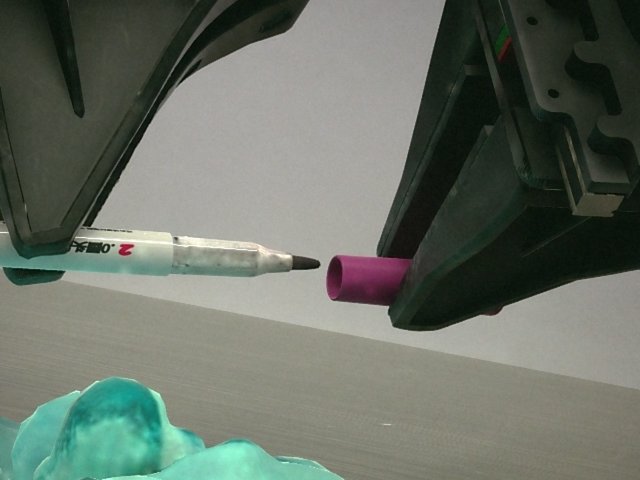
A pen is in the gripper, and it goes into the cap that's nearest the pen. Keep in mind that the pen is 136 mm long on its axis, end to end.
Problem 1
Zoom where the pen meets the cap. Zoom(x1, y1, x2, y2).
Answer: zoom(220, 190, 390, 360)
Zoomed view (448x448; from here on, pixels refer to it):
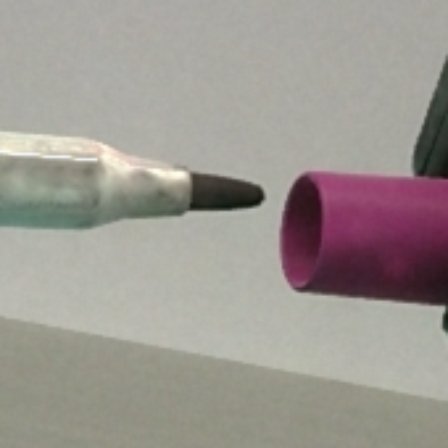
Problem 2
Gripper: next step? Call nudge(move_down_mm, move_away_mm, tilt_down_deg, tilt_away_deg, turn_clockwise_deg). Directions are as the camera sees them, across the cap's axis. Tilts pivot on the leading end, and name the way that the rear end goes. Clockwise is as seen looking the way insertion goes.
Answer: nudge(2.8, -0.8, -1, -3, 0)
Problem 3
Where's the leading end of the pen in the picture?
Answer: (264, 196)
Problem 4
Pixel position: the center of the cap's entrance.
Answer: (301, 231)
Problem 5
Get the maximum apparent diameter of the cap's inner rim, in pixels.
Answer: 104 px
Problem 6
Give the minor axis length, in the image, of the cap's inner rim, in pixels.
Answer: 38 px
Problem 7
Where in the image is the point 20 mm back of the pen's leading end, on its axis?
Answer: (46, 182)
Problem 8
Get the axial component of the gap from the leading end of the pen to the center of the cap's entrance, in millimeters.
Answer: 3.5 mm
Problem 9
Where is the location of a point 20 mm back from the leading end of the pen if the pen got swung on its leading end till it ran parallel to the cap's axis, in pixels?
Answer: (50, 178)
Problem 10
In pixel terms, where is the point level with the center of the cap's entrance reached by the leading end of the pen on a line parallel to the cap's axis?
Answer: (300, 199)
